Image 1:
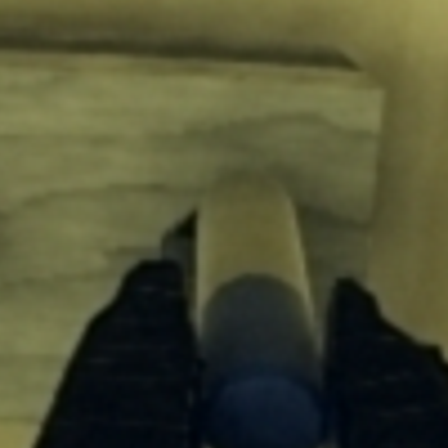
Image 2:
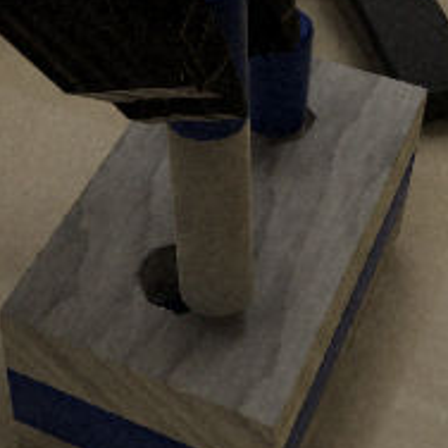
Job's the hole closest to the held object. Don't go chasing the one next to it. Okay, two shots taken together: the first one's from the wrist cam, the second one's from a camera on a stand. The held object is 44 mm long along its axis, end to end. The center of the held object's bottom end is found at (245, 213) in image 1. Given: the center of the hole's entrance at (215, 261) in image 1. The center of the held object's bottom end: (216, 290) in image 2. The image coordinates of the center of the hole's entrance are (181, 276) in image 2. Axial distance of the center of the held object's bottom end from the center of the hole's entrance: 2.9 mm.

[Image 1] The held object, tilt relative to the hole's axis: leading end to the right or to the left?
right
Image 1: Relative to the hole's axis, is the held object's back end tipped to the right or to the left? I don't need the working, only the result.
left
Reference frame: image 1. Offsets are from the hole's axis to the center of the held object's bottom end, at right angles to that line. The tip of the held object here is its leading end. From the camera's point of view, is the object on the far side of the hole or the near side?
The near side
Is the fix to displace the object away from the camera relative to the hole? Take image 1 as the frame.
Yes
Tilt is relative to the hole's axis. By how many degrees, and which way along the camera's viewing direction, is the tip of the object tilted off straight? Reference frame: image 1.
4.0° toward the camera
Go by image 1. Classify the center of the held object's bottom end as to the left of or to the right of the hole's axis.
right
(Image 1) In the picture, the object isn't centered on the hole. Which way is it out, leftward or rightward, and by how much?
Rightward, 4 mm
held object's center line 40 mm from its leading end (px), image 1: (262, 401)
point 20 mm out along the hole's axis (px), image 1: (230, 325)
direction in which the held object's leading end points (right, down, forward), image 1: [0.03, -0.43, 0.90]
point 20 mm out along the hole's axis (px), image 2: (182, 163)
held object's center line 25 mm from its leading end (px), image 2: (207, 128)
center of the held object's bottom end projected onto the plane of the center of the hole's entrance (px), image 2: (215, 305)
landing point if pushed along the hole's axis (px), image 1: (243, 206)
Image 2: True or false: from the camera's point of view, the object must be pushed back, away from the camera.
True
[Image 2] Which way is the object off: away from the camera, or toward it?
toward
